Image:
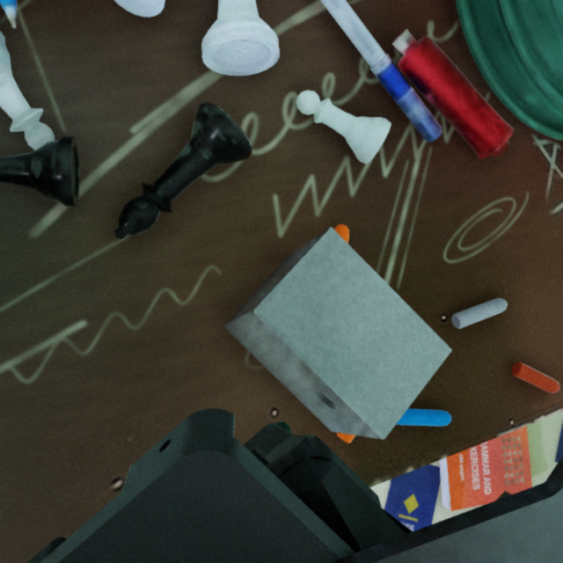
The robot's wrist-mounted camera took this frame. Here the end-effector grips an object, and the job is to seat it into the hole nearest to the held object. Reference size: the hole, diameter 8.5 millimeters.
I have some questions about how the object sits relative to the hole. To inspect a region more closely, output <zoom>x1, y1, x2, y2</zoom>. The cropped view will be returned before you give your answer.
<zoom>250, 330, 350, 430</zoom>
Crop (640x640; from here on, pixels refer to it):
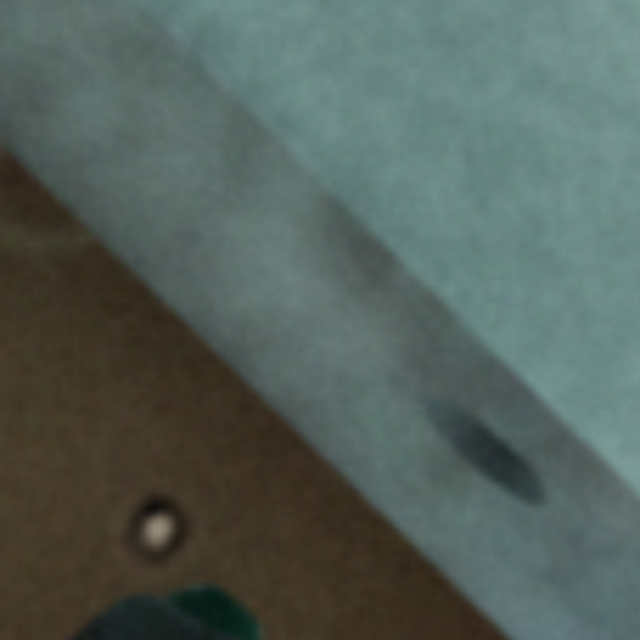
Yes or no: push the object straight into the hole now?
No. Swing the object's tail end 2.0° to the left and 2.9° further from the camera, pivoting on its leading end. Move the object 4.8 mm to the right and 4.3 mm further from the camera. Then push it straight in.
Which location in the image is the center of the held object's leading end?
[232, 606]
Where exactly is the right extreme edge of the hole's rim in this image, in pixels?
[547, 504]
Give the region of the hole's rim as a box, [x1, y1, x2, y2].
[421, 395, 548, 505]
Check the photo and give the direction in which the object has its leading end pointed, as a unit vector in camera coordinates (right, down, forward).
[0.61, -0.69, 0.38]
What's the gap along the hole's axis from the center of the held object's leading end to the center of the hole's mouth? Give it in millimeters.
15.7 mm
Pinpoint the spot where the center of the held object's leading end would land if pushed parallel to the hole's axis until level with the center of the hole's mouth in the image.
[426, 374]
